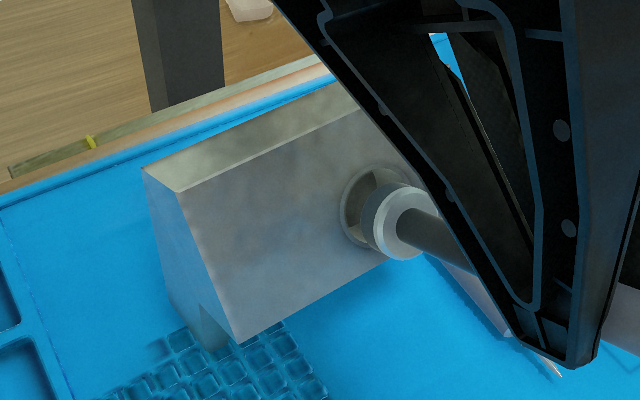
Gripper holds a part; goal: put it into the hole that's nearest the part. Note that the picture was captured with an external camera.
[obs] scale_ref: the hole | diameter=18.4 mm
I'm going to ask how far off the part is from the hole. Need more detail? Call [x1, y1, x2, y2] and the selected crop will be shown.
[260, 120, 440, 300]
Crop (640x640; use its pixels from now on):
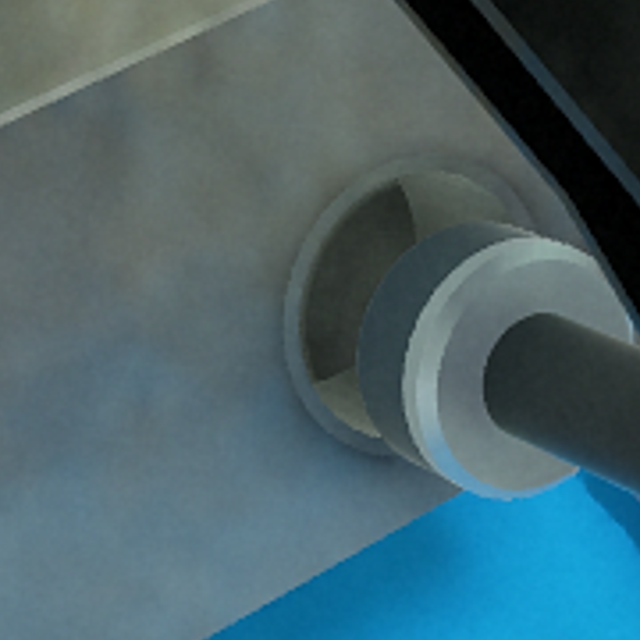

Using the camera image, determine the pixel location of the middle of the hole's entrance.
[417, 306]

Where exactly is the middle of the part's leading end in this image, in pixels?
[457, 342]

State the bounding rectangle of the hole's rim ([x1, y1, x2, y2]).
[299, 171, 529, 438]

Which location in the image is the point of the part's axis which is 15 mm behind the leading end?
[593, 400]

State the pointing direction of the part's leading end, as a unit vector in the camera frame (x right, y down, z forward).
[-0.48, -0.22, 0.85]

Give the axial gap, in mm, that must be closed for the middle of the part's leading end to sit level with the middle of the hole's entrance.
1.4 mm

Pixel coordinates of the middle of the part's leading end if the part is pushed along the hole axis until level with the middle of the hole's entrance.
[446, 337]

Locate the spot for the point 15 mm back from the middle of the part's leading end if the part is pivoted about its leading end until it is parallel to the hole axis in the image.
[591, 398]

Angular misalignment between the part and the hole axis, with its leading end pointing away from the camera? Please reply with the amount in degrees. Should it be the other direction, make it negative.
-1

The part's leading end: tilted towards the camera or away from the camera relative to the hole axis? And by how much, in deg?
Towards, 1 degree

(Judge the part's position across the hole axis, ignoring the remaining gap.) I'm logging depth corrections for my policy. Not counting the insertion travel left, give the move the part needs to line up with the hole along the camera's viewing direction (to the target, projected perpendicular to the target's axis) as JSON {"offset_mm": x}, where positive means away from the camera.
{"offset_mm": -3.2}

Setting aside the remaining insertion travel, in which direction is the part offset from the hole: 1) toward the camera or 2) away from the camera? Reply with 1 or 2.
2
